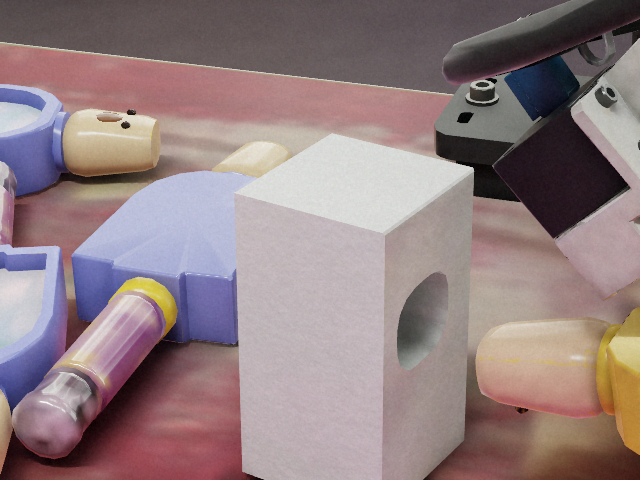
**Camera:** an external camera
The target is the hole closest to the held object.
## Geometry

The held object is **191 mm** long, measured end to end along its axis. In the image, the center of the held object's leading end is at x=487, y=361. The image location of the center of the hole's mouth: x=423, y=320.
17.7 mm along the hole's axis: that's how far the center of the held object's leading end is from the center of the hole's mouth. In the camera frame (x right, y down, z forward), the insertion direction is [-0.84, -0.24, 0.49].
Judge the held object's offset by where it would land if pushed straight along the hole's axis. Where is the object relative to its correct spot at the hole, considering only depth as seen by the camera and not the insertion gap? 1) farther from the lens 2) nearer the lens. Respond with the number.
1
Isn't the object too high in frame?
No
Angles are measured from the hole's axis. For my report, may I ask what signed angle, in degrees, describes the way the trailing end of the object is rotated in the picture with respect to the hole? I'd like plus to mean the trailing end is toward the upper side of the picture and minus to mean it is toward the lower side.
+12°
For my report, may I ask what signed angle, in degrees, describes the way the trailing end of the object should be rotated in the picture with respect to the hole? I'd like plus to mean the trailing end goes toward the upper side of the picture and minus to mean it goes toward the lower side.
-12°
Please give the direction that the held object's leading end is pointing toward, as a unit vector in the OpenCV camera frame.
[-0.87, -0.03, 0.49]
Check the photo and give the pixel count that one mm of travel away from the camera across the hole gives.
1.6
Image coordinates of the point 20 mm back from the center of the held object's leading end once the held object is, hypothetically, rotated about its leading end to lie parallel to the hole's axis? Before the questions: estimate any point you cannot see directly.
x=553, y=381
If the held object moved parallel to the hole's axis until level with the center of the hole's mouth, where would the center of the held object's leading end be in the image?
x=430, y=344
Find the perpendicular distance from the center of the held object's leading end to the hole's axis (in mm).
10.7
